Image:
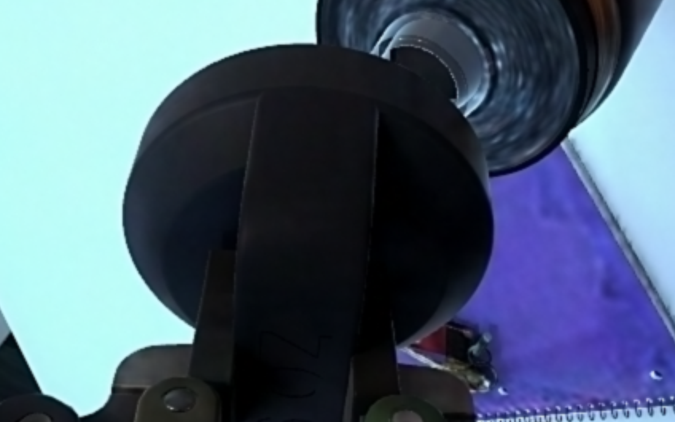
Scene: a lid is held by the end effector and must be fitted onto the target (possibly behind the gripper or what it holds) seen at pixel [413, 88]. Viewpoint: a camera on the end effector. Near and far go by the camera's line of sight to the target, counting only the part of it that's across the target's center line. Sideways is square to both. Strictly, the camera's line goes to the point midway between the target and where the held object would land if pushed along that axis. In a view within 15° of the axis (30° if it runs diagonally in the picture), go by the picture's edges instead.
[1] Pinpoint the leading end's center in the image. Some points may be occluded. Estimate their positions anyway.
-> [311, 192]
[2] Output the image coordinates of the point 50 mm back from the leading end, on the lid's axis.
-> [291, 383]
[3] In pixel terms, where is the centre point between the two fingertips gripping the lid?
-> [296, 302]
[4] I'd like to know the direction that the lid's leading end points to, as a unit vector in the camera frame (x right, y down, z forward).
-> [0.07, -0.62, 0.78]
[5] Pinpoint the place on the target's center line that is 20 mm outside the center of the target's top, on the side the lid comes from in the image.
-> [378, 127]
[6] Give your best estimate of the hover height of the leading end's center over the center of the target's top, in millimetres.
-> 47.5 mm
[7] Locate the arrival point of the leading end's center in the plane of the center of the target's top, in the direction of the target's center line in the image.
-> [402, 90]
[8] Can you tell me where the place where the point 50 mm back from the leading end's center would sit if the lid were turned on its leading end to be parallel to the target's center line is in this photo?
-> [172, 347]
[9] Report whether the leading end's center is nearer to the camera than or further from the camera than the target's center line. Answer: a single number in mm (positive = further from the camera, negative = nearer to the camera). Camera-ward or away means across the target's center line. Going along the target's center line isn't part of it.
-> 2.8
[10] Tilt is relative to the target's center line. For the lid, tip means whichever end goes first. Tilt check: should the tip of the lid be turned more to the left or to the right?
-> right
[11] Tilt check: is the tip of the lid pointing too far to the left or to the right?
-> left
